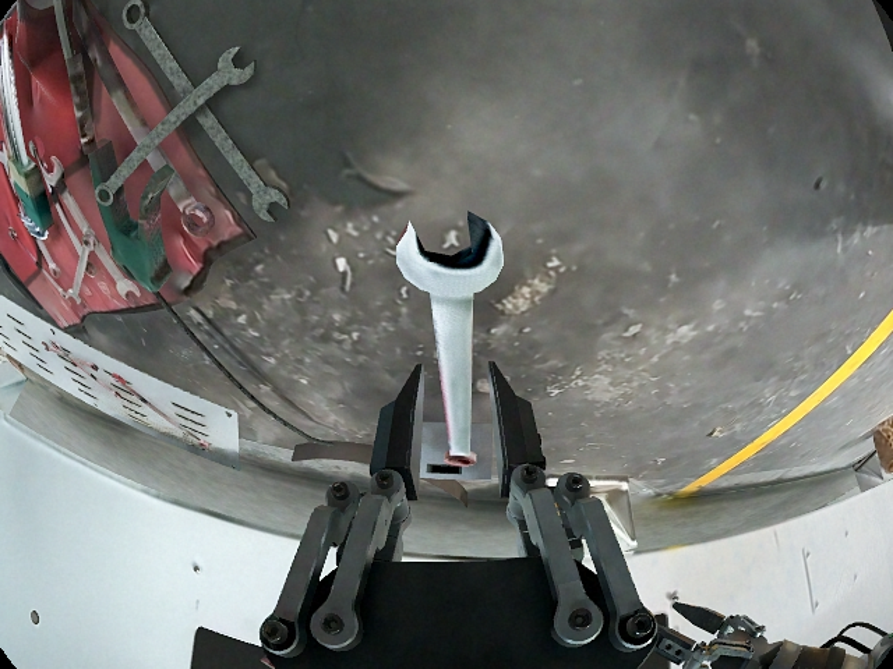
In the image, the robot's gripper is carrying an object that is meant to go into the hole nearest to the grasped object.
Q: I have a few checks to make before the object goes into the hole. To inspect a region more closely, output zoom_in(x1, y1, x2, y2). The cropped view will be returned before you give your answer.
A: zoom_in(400, 370, 540, 510)
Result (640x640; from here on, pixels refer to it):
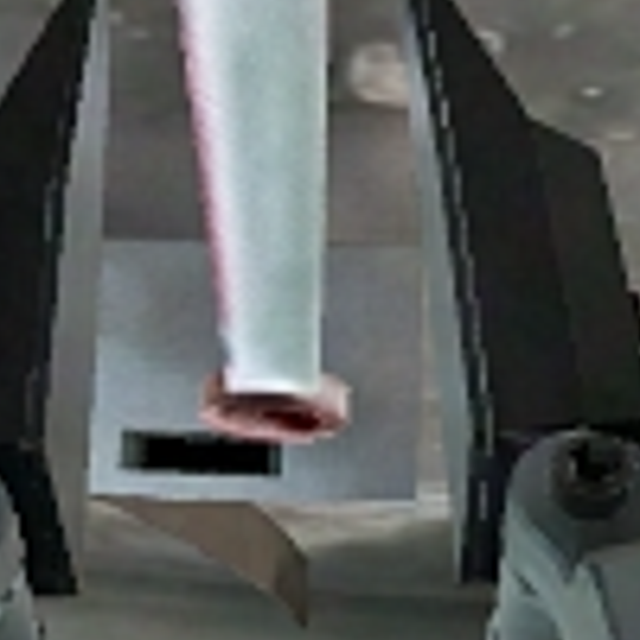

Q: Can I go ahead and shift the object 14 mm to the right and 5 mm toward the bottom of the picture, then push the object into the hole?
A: No. That move goes the wrong way. Swing the object's rear end 13 deg toward the bottom of the picture, pivoting on its leading end. Shift the object 14 mm to the left and 5 mm toward the bottom of the picture. Then guide it straight in.

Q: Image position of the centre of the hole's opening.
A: [199, 453]

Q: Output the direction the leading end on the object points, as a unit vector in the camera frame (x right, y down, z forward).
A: [0.05, 0.59, 0.81]

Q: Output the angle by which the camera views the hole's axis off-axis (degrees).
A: 6 deg

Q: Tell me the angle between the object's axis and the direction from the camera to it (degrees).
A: 16 deg

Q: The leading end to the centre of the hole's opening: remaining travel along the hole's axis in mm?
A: Unclear from nearly end-on: about 2 to 34 mm. A side view would settle it.

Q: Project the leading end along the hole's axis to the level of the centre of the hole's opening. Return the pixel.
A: [279, 427]
